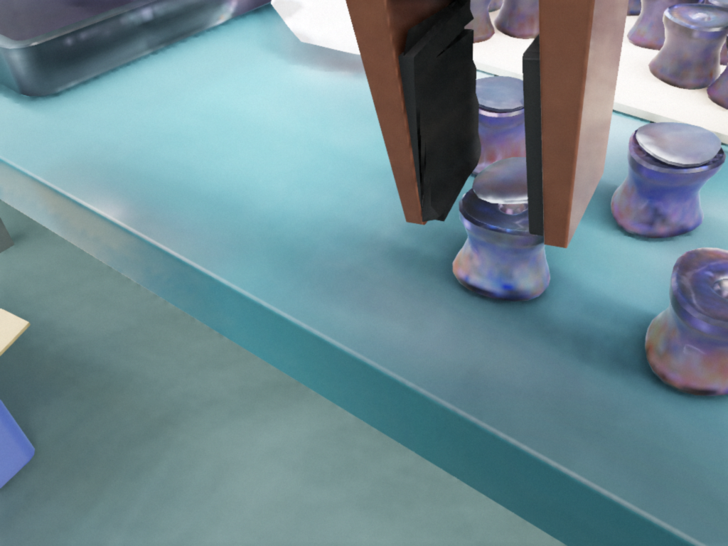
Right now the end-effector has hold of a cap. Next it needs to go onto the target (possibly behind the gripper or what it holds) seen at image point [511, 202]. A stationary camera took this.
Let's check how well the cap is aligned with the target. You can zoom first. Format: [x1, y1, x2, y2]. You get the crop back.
[390, 80, 610, 300]
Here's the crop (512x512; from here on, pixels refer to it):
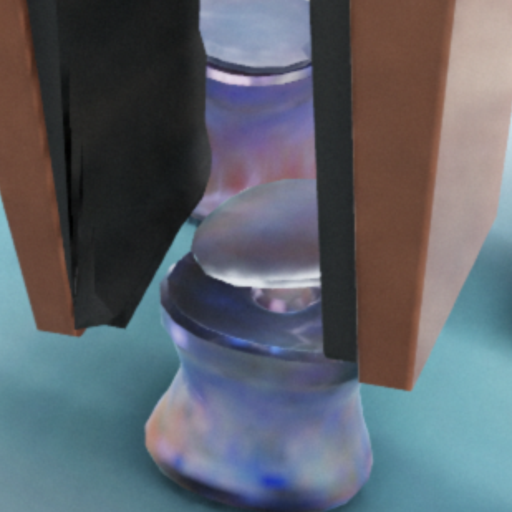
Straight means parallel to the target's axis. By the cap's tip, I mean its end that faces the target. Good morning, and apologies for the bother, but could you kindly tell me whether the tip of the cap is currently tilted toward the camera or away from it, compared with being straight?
Toward
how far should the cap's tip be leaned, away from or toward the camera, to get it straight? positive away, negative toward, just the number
+5°
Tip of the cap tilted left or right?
Right
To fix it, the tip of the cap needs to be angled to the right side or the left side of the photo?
It needs to be angled to the left side.
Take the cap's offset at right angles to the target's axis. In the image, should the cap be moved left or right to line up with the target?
Left
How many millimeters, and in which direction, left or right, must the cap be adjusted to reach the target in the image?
0.7 mm, left
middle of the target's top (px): (282, 284)
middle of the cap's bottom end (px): (296, 238)
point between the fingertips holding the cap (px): (265, 263)
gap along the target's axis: 5.4 mm
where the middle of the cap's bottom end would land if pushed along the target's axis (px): (290, 284)
